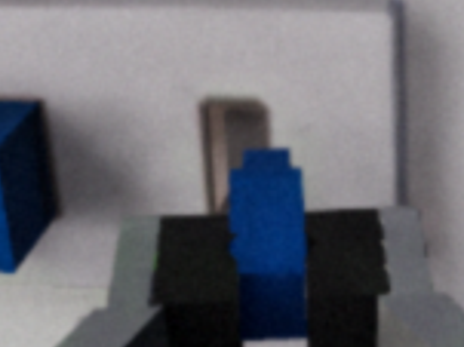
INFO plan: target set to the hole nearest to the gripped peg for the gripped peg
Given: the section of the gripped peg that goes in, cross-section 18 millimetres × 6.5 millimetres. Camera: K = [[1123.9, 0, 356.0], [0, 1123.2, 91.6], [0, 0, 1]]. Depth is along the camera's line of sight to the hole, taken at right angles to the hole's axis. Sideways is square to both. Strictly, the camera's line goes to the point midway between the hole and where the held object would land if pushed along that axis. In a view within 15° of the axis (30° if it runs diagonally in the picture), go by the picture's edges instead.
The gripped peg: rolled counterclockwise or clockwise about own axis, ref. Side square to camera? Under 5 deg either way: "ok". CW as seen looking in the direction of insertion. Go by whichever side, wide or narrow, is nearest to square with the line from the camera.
ok
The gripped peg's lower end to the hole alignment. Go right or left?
Left
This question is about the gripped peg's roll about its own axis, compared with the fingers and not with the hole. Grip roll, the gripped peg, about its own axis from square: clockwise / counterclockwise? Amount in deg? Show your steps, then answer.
Across its leading end, its midline runs from (247, 207) to (293, 204)
Square in the fingers, that would run from (247, 206) to (293, 204)
So it's rolled about 1° counterclockwise
Answer: 1 deg counterclockwise
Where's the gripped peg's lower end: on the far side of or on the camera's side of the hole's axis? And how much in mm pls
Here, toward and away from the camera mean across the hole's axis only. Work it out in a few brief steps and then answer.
Leading end at (270, 205), hole at (236, 164)
Gap along the axis ≈ 21.7 mm
Pushed straight in, it lands at (294, 139)
Its miss has a component of 44.2 px towards the camera
Scale that way ≈ 5.61 px/mm
Offset = 44.2 / 5.61 = 7.9 mm
Answer: 7.9 mm to the camera's side
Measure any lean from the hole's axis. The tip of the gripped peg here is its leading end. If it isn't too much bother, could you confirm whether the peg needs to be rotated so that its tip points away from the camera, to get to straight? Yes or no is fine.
No
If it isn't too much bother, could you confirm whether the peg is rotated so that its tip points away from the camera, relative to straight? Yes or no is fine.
Yes
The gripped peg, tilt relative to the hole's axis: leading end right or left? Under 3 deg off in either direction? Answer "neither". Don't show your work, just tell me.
Left
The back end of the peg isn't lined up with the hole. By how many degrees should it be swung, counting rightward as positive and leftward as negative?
-9°
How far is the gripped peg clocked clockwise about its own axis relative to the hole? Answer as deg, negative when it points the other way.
0
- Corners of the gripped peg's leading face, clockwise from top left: (243, 149), (290, 146), (295, 259), (251, 262)
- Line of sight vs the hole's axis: 29 deg
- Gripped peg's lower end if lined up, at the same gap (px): (205, 232)
